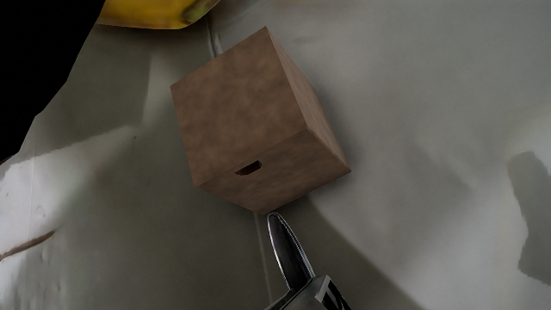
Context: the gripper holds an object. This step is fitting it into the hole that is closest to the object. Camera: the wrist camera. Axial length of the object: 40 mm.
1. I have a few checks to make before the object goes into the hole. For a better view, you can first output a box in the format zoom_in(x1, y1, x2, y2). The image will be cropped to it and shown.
zoom_in(110, 40, 380, 310)
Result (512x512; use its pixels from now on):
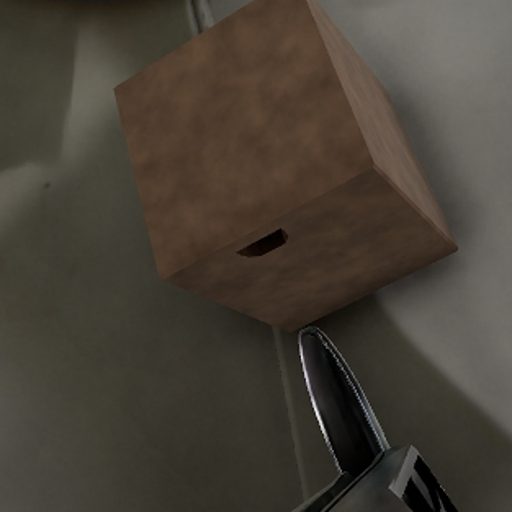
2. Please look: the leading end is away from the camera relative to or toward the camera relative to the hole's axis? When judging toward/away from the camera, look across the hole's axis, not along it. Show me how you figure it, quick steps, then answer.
Leading end at (310, 329), hole at (265, 245)
Gap along the axis ≈ 19.2 mm
Pushed straight in, it lands at (272, 215)
Its miss has a component of 25.8 px toward the camera
Scale that way ≈ 2.93 px/mm
Offset = 25.8 / 2.93 = 8.8 mm
So: Toward
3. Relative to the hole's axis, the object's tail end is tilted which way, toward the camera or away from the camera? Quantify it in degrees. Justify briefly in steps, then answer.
Leading end at (310, 329)
10 mm back along its center line: (339, 395)
If it were straight, that would be at (332, 395)
The difference has a component of 2.3 px away from the camera
At about 1.93 px/mm, that's 2.3 / 1.93 = 1.2 mm
Its tail end leans asin(1.2 / 10) = 7° that way, so its leading end points toward the camera
So: Away, 7 deg
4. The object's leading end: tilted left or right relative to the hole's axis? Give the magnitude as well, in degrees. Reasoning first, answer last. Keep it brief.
Leading end at (310, 329)
10 mm back along its center line: (339, 395)
If it were straight, that would be at (332, 395)
The difference has a component of 6.6 px right
At about 7.37 px/mm, that's 6.6 / 7.37 = 0.9 mm
Its tail end leans asin(0.9 / 10) = 5° that way, so its leading end points left
So: Left, 5 deg
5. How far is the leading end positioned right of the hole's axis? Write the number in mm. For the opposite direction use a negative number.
2.5
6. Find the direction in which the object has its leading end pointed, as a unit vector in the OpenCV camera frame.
[-0.39, -0.85, 0.34]
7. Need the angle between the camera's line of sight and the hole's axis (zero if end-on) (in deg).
63 deg
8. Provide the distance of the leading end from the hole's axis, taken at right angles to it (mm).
9.2 mm
